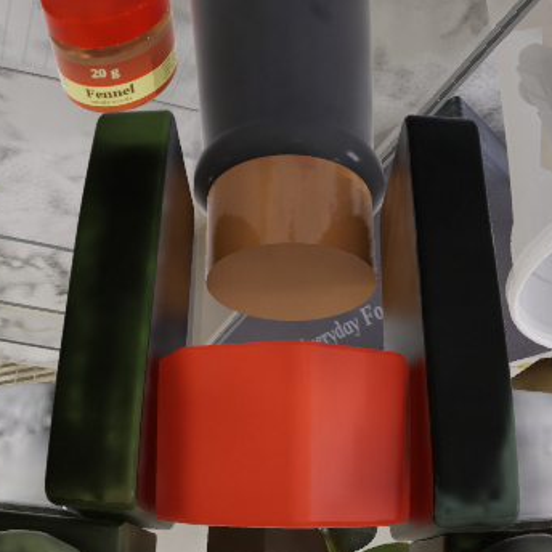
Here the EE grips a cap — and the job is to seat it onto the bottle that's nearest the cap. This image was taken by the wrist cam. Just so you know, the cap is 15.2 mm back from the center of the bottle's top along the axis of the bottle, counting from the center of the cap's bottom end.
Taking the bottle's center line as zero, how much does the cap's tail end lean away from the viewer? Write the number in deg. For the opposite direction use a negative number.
10
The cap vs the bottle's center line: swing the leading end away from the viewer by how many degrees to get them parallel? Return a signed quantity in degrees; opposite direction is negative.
10
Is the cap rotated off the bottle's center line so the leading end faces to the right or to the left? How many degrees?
0°
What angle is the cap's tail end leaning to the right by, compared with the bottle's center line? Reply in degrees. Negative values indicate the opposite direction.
0
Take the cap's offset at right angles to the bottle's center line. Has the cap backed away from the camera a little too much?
No
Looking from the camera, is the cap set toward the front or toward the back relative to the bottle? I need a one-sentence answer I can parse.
It is set toward the front.
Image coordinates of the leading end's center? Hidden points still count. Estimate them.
(283, 369)
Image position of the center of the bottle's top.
(291, 286)
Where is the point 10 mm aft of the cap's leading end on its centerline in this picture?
(281, 478)
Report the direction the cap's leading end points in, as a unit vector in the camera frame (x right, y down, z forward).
[0.02, -0.96, 0.27]
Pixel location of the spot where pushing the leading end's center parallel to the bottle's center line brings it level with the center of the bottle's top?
(283, 227)
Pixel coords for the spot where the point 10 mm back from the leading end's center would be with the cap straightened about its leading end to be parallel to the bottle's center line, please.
(282, 476)
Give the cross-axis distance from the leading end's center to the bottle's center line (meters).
0.0131
